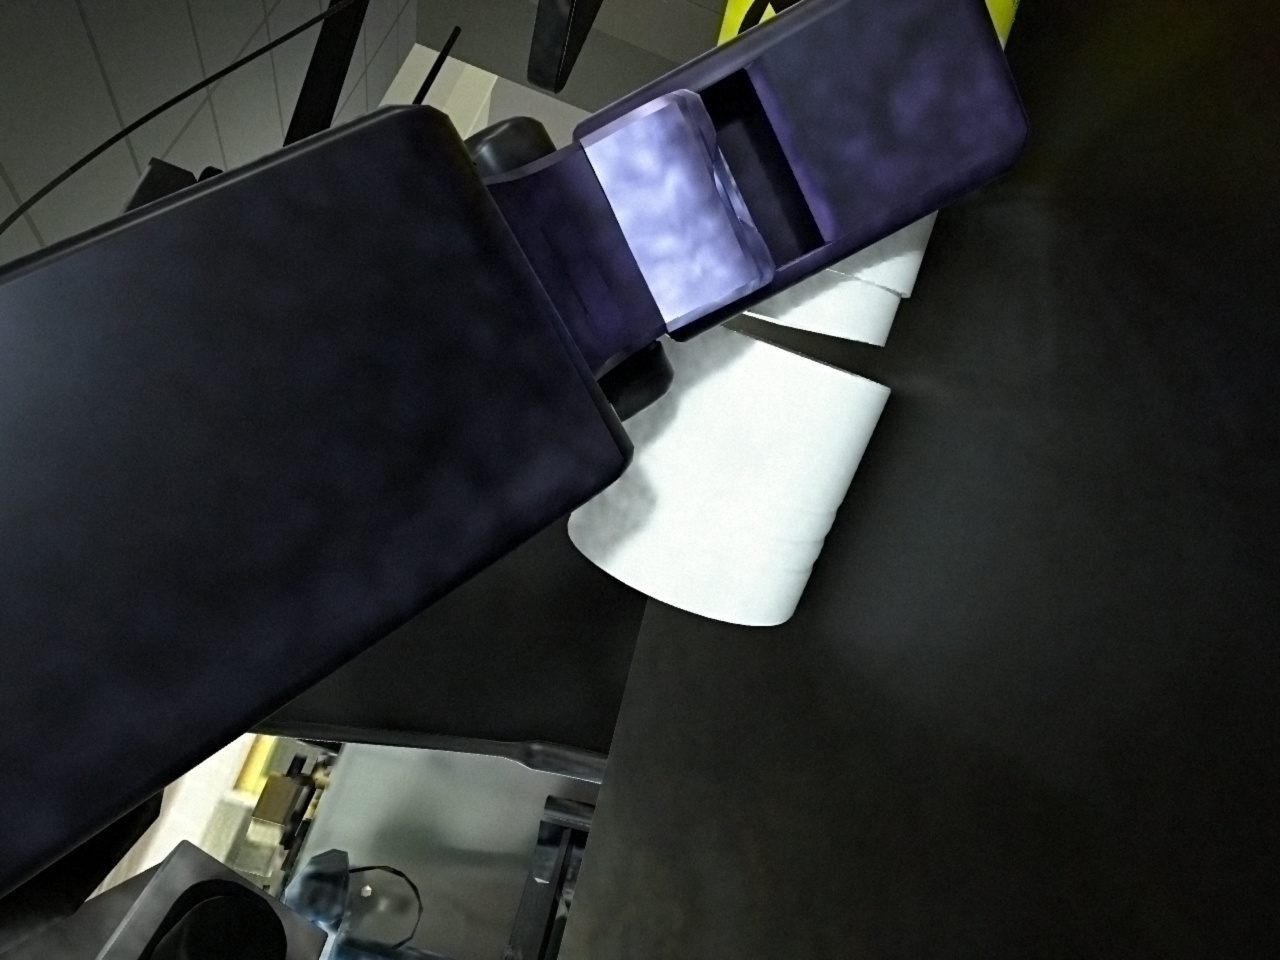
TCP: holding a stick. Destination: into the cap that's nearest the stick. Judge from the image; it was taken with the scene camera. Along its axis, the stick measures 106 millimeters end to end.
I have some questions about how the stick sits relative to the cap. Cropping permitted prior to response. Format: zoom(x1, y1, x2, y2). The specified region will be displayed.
zoom(530, 180, 980, 630)
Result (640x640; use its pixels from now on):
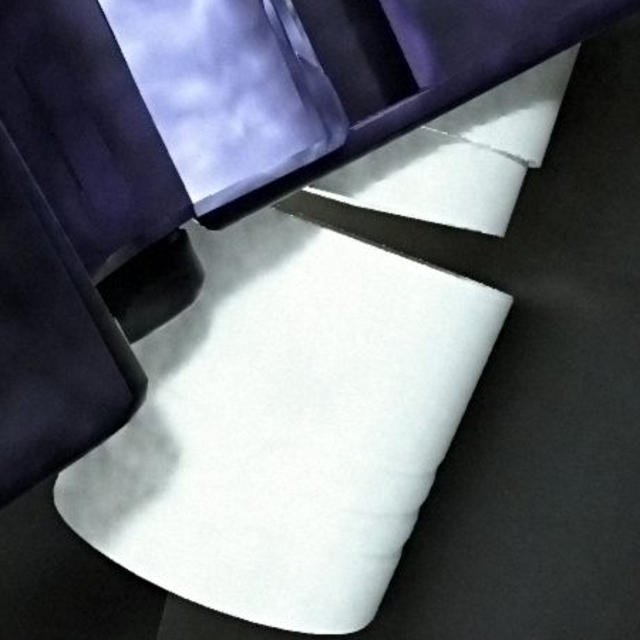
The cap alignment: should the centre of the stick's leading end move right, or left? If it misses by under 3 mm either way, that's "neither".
neither
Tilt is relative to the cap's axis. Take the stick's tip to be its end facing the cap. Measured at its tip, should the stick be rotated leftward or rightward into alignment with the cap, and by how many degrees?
Leftward, 6°
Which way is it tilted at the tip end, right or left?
right
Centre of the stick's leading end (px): (354,205)
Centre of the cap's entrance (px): (339,231)
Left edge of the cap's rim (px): (183,171)
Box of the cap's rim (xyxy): [183, 171, 499, 292]
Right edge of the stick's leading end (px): (501,242)
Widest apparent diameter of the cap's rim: 339 px
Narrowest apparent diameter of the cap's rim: 5 px
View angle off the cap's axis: 89°
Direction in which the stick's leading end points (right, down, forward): [-0.24, 0.95, 0.22]
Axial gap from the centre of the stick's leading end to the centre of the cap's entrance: 2.4 mm
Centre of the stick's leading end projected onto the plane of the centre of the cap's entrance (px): (343,232)
